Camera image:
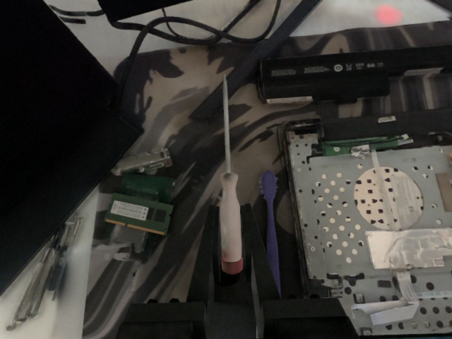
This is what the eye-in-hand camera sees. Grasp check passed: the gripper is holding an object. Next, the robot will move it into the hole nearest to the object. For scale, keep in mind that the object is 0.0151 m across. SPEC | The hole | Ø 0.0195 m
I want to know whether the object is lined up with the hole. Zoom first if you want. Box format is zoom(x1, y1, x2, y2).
zoom(180, 180, 300, 300)
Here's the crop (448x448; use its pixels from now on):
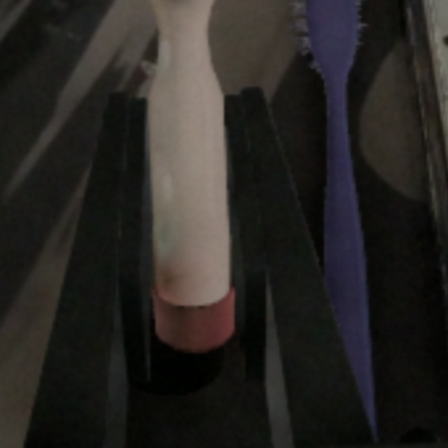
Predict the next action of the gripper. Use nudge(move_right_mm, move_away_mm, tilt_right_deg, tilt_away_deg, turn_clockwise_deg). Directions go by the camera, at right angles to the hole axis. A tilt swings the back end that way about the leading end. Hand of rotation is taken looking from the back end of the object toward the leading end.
nudge(-4.5, -4.9, 1, -7, 0)
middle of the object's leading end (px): [195, 334]
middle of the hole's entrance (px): [171, 356]
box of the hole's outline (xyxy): [117, 322, 225, 396]
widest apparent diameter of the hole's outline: 108 px
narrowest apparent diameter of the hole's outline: 73 px
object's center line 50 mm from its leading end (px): [184, 72]
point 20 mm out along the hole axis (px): [169, 255]
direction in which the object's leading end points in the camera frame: [0.04, 1.00, 0.05]
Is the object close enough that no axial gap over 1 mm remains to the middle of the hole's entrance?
yes
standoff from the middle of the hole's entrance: 0.7 mm
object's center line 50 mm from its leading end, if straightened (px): [190, 80]
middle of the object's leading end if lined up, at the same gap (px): [171, 352]
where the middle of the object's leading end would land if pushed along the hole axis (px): [195, 338]
